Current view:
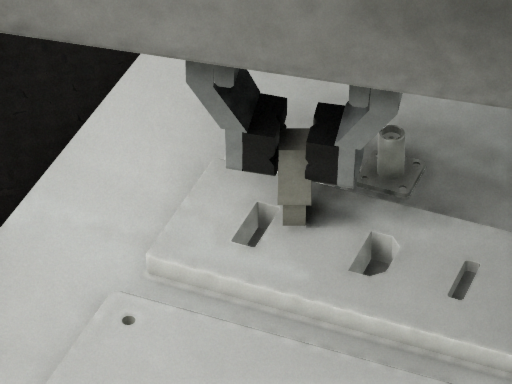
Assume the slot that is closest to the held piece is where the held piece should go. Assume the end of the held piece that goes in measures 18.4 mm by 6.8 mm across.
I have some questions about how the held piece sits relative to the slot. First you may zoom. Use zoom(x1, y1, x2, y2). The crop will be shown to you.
zoom(200, 90, 420, 310)
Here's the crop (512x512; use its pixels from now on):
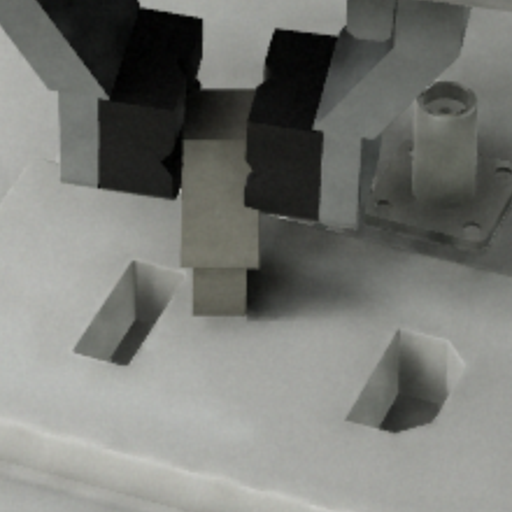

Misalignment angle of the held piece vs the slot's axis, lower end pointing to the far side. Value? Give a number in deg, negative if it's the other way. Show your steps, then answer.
If it were straight, the held piece would be seen about 50° from end-on
It's seen about 47° from end-on
Its tail end leans 50 - 47 = 3° to the near side, so its lower end points to the far side
Final answer: 3

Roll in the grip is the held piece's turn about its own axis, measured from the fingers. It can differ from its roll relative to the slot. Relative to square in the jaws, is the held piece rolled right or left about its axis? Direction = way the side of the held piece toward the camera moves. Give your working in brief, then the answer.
Across its lower end, its midline runs from (192, 266) to (245, 266)
Square in the fingers, that would run from (192, 262) to (245, 270)
So it's rolled about 11° right
Final answer: right

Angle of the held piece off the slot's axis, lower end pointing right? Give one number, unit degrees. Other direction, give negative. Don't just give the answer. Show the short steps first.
Lower end at (218, 266)
20 mm back along its center line: (220, 148)
If it were straight, that would be at (217, 143)
The difference has a component of 3.6 px right
At about 8.04 px/mm, that's 3.6 / 8.04 = 0.4 mm
Its tail end leans asin(0.4 / 20) = 1° that way, so its lower end points left
Final answer: -1

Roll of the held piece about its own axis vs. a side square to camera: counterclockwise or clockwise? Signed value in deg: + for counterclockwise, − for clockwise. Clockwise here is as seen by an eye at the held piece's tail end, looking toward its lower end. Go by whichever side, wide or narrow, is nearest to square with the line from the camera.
1

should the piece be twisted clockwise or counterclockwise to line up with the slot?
clockwise

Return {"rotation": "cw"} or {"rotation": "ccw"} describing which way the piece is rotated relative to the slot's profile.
{"rotation": "ccw"}

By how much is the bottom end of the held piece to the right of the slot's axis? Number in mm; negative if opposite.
11.4

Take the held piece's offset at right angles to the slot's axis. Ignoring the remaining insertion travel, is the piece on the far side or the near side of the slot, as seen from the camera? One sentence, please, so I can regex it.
It is on the far side.

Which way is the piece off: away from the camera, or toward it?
away
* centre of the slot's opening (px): (130, 311)
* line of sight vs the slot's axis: 50°
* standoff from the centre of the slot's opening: 2.1 mm
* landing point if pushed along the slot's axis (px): (219, 279)
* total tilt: 3°
